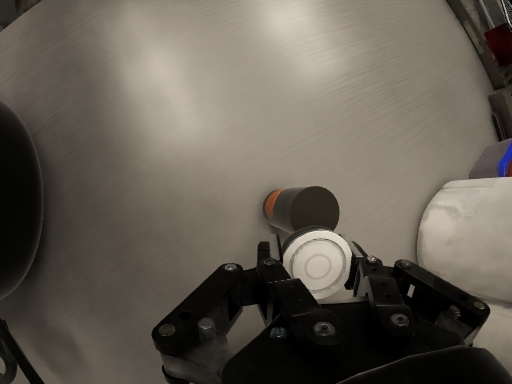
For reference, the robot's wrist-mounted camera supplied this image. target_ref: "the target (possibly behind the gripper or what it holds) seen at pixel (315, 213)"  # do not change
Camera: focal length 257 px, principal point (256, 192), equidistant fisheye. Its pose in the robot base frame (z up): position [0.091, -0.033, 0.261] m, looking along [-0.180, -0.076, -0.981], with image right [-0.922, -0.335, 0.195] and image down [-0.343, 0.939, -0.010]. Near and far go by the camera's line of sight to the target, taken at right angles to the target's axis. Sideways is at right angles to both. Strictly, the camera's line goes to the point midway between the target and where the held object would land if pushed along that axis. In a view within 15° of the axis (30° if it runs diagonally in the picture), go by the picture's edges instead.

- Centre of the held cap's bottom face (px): (312, 259)
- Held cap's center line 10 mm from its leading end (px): (316, 265)
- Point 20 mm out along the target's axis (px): (328, 215)
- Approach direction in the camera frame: [-0.20, 0.01, 0.98]
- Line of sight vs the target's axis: 25 degrees
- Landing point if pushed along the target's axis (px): (292, 247)
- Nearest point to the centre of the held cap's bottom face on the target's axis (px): (340, 217)
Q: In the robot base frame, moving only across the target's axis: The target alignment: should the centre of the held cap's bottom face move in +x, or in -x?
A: -x
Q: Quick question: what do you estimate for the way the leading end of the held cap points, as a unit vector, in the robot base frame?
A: [-0.14, -0.15, -0.98]
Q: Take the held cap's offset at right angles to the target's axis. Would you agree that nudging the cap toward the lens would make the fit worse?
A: Yes
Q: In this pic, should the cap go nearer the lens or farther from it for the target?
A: Farther
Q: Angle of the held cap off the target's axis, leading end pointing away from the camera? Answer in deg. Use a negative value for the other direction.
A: 8
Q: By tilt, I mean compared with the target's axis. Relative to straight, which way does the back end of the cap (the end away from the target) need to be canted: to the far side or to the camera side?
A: Far side
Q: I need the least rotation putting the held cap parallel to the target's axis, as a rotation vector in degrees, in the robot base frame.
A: [9, -8, 0]
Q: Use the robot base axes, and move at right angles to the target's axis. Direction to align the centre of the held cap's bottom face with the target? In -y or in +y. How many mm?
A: -y, 28.2 mm
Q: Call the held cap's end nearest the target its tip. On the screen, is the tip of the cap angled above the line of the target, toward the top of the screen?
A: Yes
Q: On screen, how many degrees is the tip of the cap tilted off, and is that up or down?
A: 9°, up
